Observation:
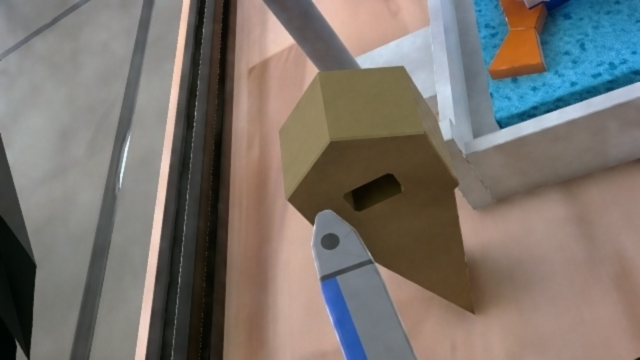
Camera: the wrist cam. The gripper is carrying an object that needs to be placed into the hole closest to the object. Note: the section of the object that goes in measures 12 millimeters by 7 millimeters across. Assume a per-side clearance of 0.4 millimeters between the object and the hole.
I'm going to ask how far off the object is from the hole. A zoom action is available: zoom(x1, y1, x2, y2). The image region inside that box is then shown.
zoom(130, 30, 460, 360)
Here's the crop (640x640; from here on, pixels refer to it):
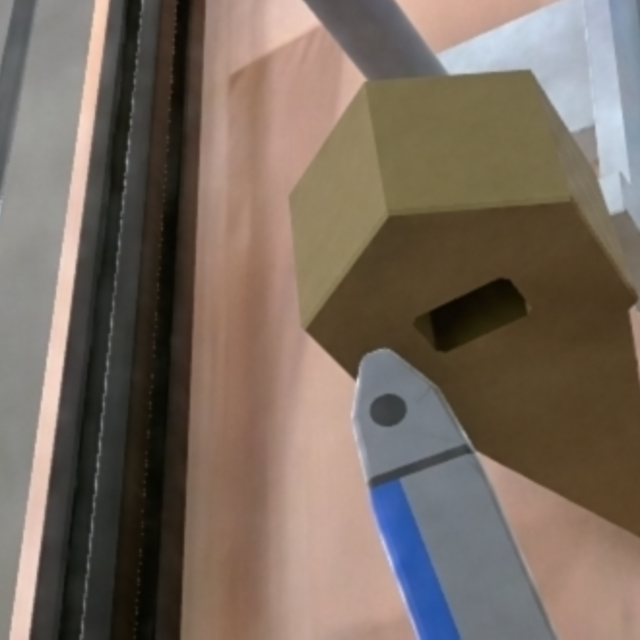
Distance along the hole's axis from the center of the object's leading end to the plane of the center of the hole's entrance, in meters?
0.0079 m
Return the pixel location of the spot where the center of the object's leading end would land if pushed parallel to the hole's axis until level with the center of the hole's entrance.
(369, 312)
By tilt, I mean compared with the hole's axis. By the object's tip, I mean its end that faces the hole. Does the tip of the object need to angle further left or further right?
Further right
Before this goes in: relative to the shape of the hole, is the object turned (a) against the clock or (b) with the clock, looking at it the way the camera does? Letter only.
b
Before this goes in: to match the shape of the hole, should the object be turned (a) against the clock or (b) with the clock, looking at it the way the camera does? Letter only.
a
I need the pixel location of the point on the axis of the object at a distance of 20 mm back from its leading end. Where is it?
(438, 518)
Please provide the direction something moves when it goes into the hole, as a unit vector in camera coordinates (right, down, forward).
[-0.11, -0.72, 0.69]
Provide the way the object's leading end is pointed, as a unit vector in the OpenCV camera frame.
[-0.31, -0.76, 0.57]
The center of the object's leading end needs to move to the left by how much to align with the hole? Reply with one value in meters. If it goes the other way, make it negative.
-0.0117
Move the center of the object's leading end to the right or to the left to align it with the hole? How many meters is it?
0.0117 m right
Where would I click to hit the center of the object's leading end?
(377, 364)
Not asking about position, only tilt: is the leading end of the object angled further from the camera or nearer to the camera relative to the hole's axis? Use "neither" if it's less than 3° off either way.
nearer
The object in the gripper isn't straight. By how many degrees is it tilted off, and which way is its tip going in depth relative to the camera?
9°, tip toward the camera
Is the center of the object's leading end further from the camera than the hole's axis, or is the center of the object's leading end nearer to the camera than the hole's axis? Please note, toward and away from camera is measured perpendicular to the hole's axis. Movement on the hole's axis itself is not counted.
nearer
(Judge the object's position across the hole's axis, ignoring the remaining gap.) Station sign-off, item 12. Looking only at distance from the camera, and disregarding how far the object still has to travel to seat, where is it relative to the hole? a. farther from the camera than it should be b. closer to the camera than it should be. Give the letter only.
b
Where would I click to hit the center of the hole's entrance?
(472, 316)
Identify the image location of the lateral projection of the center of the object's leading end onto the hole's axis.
(483, 366)
